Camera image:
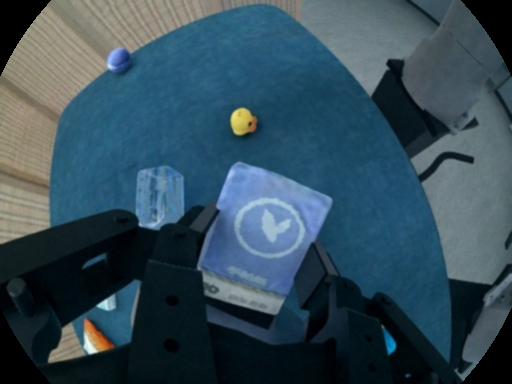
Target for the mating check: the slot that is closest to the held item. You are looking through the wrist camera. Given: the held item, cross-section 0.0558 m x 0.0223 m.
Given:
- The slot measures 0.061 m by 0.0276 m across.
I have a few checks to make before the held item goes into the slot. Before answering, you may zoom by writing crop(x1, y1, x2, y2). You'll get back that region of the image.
crop(120, 120, 370, 370)
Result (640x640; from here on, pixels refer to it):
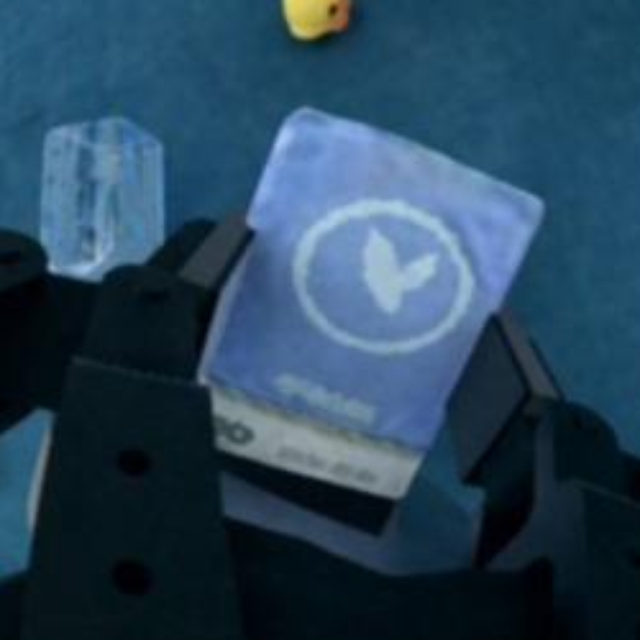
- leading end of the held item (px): [292, 449]
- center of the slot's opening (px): [282, 472]
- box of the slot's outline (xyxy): [165, 409, 399, 536]
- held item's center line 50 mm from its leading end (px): [370, 265]
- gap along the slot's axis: 7.3 mm
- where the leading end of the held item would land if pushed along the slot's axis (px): [281, 473]

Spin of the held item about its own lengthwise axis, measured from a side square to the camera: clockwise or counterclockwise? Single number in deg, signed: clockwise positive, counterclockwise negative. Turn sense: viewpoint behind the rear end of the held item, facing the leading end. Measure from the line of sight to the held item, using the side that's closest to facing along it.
-9

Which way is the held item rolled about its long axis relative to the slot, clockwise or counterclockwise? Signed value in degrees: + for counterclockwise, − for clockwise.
14

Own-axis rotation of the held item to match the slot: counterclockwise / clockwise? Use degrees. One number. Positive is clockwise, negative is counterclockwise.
14

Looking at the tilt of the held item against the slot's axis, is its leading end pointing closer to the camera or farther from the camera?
farther

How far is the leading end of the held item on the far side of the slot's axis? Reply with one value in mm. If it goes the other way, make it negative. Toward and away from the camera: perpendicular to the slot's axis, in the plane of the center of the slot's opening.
-0.4
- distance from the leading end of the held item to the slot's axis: 0.4 mm
